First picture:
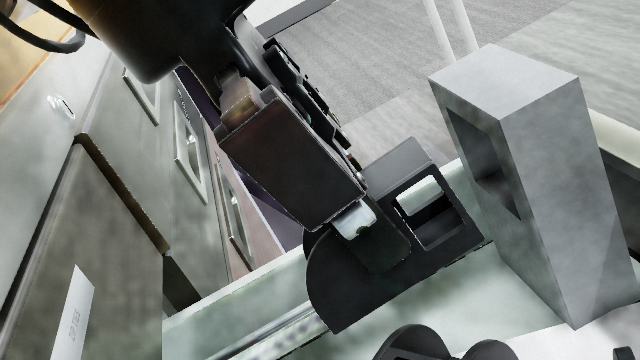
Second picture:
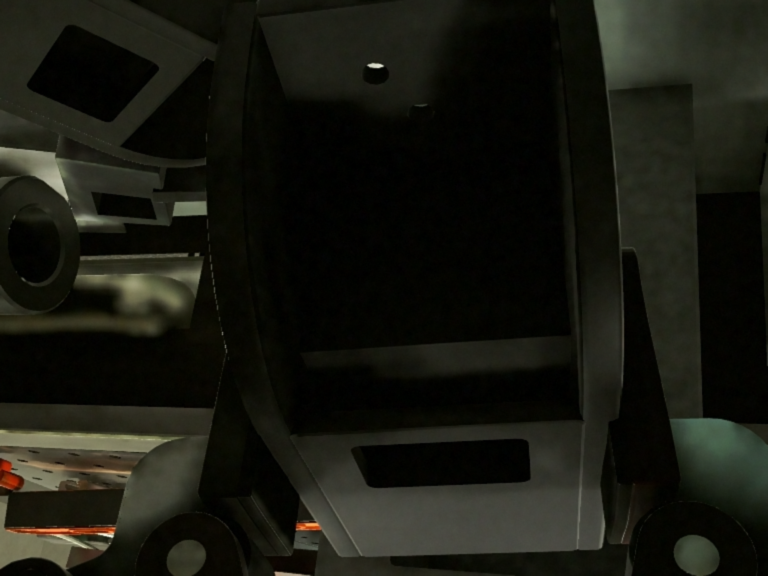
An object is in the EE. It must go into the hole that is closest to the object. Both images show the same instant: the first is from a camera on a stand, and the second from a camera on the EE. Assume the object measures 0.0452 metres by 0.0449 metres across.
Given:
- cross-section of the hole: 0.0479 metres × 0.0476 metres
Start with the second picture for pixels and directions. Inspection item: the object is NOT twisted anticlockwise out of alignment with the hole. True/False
False
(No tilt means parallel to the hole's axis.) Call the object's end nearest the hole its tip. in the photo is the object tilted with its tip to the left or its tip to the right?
left
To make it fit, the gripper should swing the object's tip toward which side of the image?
Right
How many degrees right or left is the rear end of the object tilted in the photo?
7° right.
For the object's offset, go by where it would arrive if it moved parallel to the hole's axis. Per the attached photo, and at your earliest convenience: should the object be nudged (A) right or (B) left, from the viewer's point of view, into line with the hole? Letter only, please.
A
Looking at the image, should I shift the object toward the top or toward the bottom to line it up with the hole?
Shift it toward the top of the image.
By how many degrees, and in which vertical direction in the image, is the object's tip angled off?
8° down
